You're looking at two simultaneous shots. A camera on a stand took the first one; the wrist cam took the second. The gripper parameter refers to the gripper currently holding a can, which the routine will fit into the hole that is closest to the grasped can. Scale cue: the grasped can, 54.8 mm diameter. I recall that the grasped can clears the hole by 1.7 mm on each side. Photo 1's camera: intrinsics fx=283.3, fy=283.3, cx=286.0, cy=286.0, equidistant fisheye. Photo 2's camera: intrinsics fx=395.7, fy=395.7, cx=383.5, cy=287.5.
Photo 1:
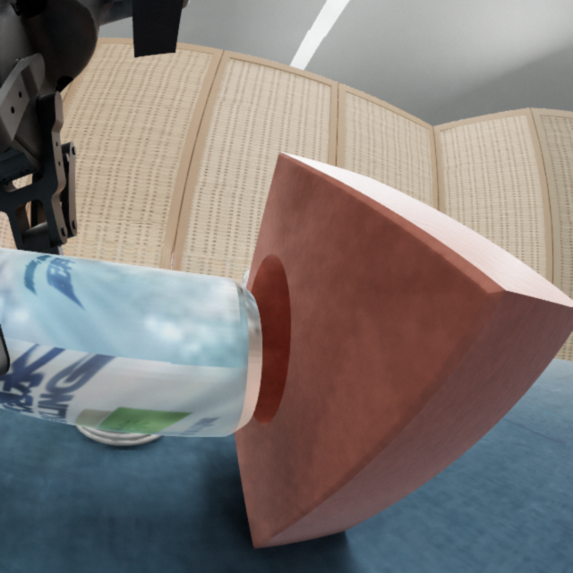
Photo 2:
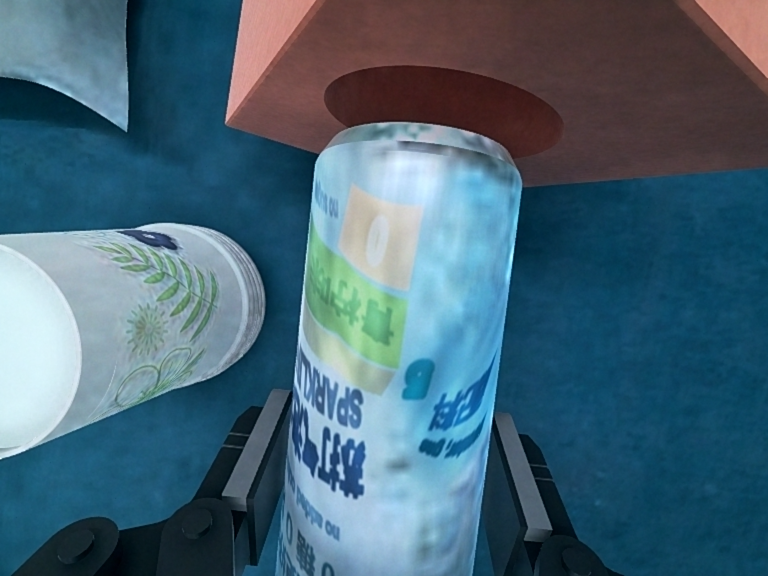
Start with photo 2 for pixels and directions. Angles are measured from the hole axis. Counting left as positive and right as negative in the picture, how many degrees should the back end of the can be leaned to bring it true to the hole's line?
4°
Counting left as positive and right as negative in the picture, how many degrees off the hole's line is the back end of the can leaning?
-4°
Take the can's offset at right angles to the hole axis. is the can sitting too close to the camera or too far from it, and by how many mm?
too far from the camera, 8 mm
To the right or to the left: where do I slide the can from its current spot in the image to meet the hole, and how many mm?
To the right, 4 mm
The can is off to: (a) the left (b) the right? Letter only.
a
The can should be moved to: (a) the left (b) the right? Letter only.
b
